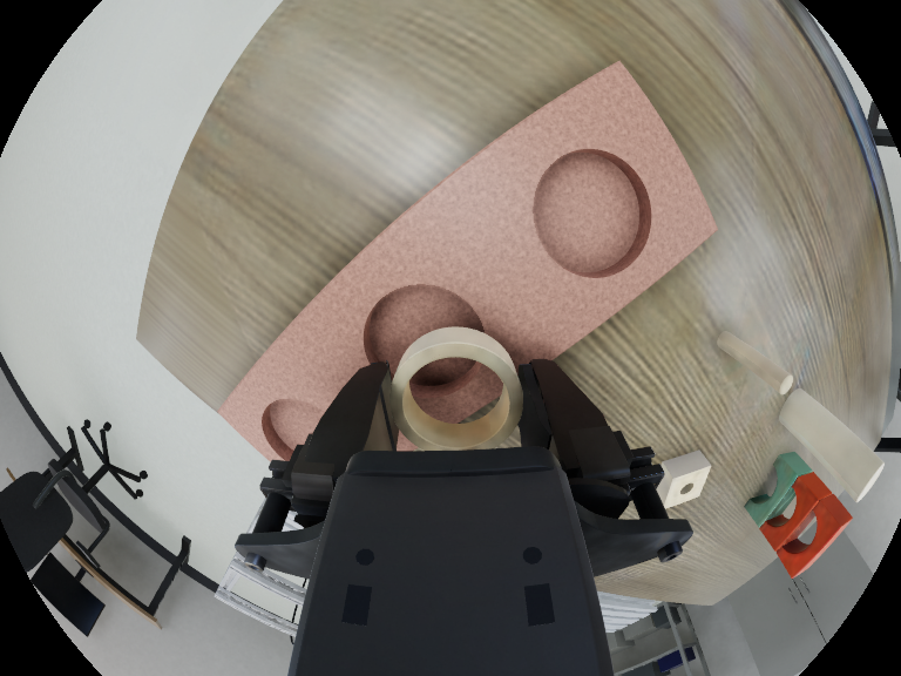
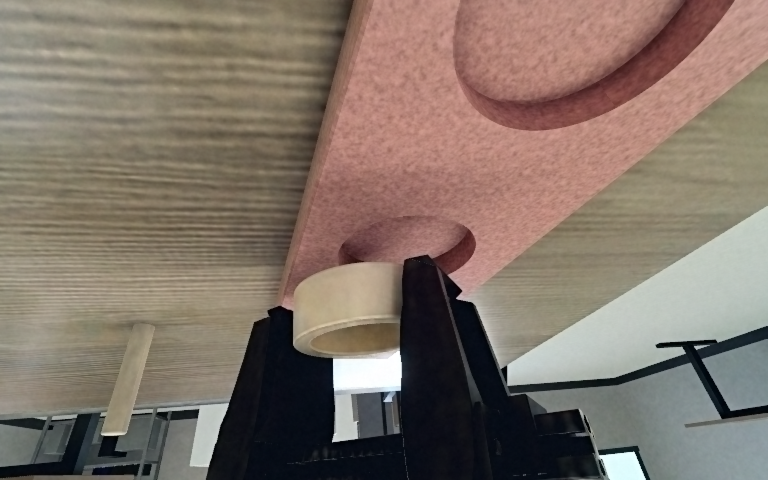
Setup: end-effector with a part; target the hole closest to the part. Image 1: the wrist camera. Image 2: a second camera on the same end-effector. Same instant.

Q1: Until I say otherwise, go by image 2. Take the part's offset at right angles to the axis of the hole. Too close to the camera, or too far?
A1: Too close.
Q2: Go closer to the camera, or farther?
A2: Farther.
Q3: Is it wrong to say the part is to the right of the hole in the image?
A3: Yes
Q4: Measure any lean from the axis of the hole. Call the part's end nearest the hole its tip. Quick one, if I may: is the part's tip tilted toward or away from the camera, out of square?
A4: Toward
